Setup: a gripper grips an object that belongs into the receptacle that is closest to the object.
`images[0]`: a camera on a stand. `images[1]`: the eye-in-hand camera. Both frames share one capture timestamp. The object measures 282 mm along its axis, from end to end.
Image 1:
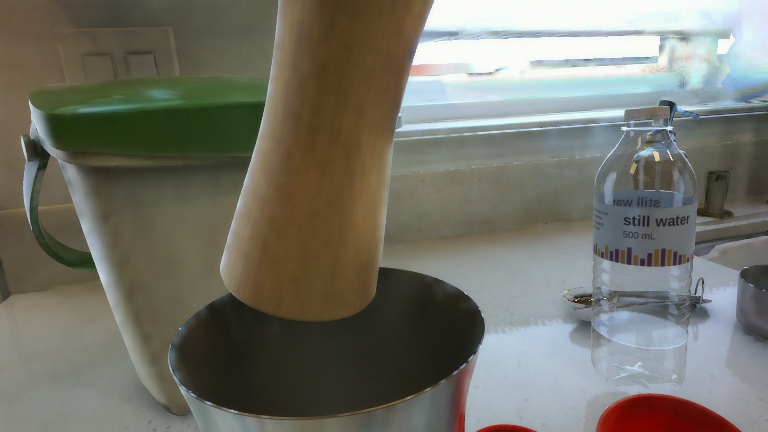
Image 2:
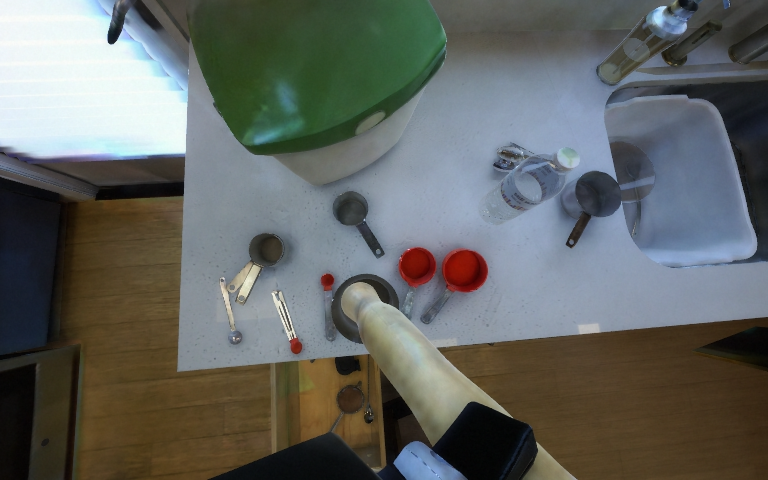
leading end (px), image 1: (299, 279)
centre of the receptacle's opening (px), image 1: (331, 322)
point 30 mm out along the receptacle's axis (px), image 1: (322, 212)
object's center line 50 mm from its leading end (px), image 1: (334, 100)
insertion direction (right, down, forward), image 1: [0.05, 0.97, 0.25]
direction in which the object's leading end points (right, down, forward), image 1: [-0.23, 0.91, 0.35]
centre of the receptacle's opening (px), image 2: (365, 308)
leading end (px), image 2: (359, 300)
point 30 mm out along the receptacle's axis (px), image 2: (365, 311)
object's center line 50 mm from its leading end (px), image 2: (369, 313)
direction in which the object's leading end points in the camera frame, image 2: [-0.29, -0.02, 0.96]
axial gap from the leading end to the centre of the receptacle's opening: 9 mm
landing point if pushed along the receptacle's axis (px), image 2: (359, 299)
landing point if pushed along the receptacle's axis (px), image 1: (302, 310)
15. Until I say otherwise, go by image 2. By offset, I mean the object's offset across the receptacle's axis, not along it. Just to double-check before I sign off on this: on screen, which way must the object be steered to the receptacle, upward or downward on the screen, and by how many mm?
Downward, 10 mm
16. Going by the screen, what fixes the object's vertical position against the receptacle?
Bring it lower
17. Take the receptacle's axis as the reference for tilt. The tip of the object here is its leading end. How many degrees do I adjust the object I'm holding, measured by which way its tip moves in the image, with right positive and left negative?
14°
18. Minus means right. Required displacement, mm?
-7 mm
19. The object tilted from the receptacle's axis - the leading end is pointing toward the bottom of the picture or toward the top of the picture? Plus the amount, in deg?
up, 10 degrees
